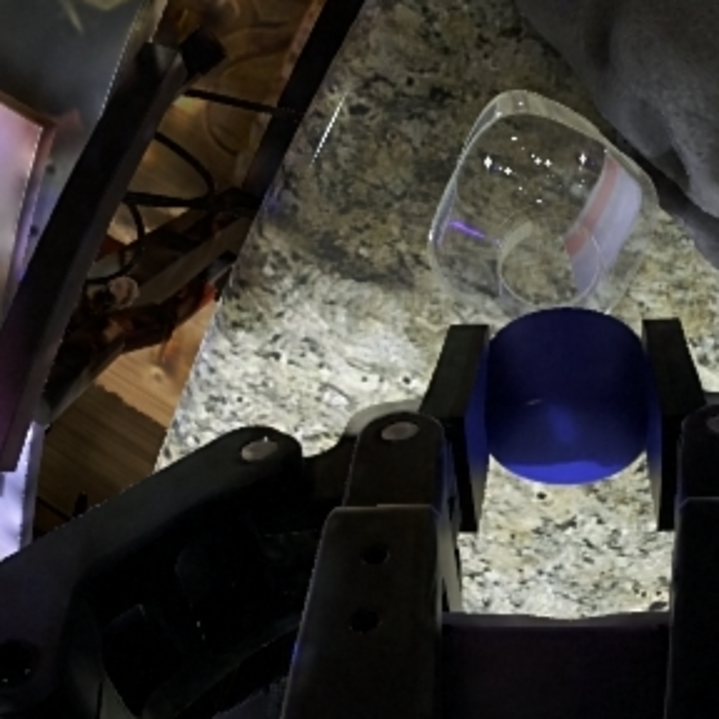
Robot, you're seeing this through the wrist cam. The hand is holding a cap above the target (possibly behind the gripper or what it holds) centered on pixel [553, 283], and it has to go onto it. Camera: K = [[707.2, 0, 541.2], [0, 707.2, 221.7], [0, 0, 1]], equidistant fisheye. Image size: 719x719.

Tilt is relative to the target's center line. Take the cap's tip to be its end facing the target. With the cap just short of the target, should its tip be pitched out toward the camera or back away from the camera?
Back away from the camera

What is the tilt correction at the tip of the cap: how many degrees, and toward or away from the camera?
22° away from the camera

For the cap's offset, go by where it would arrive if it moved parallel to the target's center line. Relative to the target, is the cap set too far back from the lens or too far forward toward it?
Too far back from the lens, 6 mm.

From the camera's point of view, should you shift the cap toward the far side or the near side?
The near side

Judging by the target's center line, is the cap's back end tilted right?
No

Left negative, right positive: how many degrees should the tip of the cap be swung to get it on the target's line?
-6°

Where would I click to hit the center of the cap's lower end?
(565, 364)

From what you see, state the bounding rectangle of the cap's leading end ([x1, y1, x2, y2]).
[484, 305, 645, 413]

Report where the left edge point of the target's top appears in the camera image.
(498, 292)

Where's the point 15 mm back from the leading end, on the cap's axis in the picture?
(566, 426)

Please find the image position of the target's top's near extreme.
(544, 230)

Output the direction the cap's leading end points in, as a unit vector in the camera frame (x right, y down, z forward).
[0.00, -0.60, 0.80]

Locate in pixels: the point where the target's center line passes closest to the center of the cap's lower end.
(562, 334)

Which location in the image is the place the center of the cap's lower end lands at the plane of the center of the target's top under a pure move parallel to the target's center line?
(555, 308)

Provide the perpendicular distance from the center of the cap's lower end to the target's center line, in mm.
6
